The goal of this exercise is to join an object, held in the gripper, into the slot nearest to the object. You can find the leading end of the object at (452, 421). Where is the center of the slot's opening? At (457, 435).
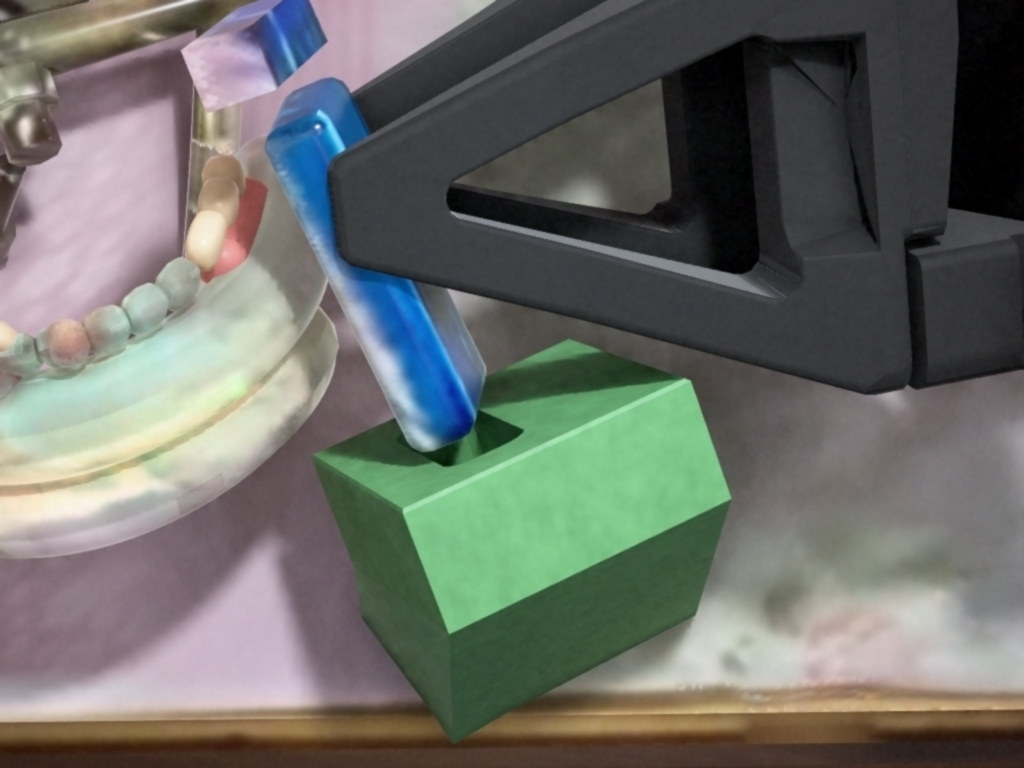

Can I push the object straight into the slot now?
No. Twist the object 27° anticlockwise, as seen from its rear end. Then push it straight in.

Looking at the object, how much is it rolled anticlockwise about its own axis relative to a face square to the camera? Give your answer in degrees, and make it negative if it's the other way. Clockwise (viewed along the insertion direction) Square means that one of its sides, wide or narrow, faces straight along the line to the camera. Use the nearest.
-13

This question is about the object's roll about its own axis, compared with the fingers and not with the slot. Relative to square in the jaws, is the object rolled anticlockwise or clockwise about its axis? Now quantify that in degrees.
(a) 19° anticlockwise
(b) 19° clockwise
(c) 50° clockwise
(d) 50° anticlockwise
b

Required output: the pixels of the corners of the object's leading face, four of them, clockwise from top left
(433, 403), (490, 383), (475, 440), (414, 460)

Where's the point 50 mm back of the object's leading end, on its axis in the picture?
(323, 102)

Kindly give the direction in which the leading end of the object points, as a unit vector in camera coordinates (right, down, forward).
[0.35, 0.89, 0.28]

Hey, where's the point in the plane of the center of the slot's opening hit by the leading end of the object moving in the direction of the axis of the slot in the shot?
(457, 435)

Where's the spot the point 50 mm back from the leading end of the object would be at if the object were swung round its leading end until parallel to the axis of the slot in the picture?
(331, 97)
